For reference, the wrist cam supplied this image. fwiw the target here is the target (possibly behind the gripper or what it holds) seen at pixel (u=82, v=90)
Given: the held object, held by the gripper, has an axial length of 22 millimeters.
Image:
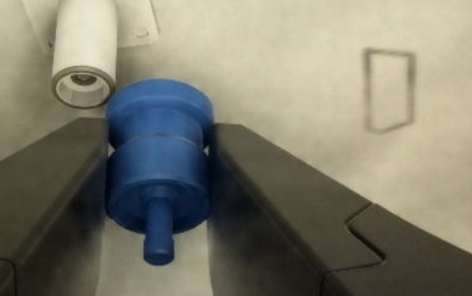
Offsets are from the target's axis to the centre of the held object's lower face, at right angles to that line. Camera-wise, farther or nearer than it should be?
Farther
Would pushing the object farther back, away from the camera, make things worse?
Yes
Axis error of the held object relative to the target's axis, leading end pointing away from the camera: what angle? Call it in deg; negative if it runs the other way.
0.3
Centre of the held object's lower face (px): (159, 112)
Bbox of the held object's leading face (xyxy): [104, 76, 214, 146]
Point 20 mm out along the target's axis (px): (74, 220)
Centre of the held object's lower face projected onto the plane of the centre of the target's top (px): (159, 104)
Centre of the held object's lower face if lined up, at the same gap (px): (82, 98)
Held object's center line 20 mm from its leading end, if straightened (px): (159, 243)
